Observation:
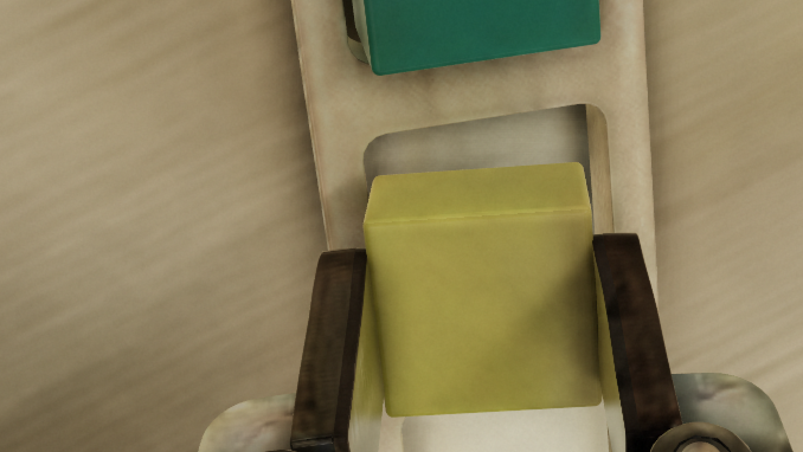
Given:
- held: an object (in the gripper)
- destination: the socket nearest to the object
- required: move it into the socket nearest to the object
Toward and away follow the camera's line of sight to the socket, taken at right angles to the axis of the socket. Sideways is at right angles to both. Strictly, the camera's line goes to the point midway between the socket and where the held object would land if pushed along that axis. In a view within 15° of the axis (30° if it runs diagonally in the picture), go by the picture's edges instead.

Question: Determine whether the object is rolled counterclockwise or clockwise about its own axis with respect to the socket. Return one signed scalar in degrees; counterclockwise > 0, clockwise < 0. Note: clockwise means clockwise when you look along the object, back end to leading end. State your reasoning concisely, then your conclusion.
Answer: Across its leading end, its midline runs from (383, 268) to (588, 255)
Matched to the socket, that would run from (383, 268) to (588, 254)
So it's rolled about 1° clockwise
=> -1

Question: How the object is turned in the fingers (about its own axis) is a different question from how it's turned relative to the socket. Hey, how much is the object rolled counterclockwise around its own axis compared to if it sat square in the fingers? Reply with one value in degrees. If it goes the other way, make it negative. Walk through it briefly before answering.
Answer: Across its leading end, its midline runs from (383, 268) to (588, 255)
Square in the fingers, that would run from (383, 268) to (588, 254)
So it's rolled about 0°
=> 0

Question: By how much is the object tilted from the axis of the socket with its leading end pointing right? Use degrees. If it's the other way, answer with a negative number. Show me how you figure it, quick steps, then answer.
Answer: Leading end at (485, 261)
10 mm back along its center line: (485, 293)
If it were straight, that would be at (499, 292)
The difference has a component of 13.2 px left
At about 6.81 px/mm, that's 13.2 / 6.81 = 1.9 mm
Its back end leans asin(1.9 / 10) = 11° that way, so its leading end points right
=> 11

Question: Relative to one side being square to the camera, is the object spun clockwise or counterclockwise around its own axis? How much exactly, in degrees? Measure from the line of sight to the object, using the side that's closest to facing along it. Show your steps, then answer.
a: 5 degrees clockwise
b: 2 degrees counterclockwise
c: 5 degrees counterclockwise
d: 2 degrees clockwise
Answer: Across its leading end, its midline runs from (383, 268) to (588, 255)
Square to the camera, that would run from (383, 260) to (588, 262)
So it's rolled about 5° counterclockwise
=> c

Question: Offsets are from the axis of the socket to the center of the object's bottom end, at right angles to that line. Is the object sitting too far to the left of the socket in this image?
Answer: Yes

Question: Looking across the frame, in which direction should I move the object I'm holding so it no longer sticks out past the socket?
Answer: To the right.

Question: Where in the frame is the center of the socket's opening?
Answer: (495, 228)

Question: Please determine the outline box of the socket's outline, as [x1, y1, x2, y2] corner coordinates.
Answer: [360, 98, 619, 354]

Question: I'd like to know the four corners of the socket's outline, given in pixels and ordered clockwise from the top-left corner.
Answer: (360, 137), (606, 98), (619, 311), (388, 354)

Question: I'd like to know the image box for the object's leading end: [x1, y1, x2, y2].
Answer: [372, 158, 593, 357]

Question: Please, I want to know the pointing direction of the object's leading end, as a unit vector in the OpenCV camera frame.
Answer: [0.04, -0.31, 0.95]

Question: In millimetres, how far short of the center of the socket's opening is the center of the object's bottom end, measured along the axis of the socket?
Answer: 10.2 mm

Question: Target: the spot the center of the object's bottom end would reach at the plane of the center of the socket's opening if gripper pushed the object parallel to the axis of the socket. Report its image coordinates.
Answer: (472, 232)
